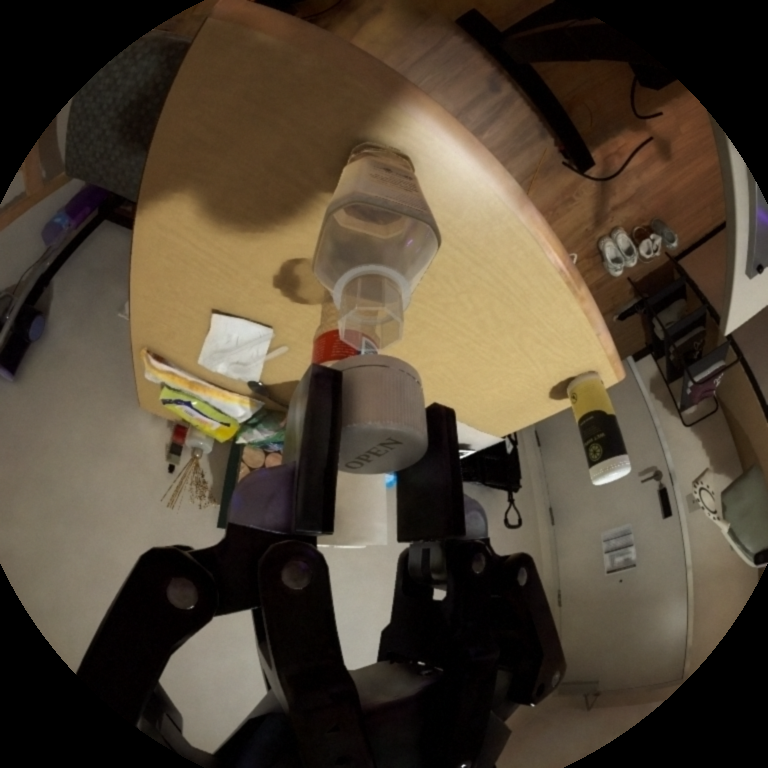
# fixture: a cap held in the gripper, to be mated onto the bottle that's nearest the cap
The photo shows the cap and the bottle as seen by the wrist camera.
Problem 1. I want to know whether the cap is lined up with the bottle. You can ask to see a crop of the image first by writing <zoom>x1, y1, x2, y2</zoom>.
<zoom>210, 210, 520, 520</zoom>
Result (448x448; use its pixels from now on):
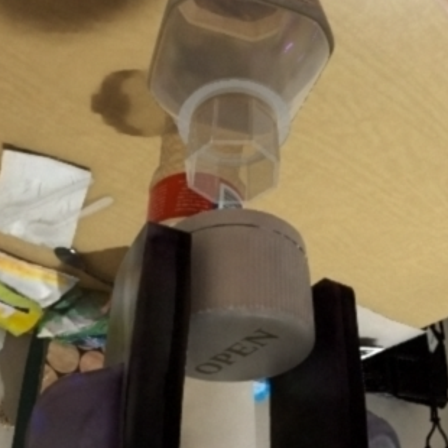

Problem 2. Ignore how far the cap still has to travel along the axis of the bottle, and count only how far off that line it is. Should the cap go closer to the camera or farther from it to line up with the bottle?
Farther

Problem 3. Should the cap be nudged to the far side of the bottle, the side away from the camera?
Yes
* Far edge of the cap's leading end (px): [230, 301]
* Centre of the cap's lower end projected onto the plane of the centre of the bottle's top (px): [233, 158]
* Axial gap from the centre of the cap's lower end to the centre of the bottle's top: 29.8 mm
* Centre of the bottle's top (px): [232, 174]
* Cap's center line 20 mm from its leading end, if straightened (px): [229, 352]
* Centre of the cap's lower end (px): [230, 260]

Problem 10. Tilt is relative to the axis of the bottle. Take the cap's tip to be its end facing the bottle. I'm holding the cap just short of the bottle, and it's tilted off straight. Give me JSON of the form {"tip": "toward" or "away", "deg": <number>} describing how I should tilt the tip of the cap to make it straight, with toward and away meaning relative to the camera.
{"tip": "toward", "deg": 5.7}

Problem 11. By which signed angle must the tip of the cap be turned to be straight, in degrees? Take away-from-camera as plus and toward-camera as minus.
-5.7°
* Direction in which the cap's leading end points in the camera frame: [-0.06, -0.78, 0.63]
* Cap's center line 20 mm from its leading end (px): [234, 348]

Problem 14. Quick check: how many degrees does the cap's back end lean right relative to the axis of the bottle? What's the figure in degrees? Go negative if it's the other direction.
2.5

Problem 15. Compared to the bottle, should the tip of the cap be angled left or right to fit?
Right.
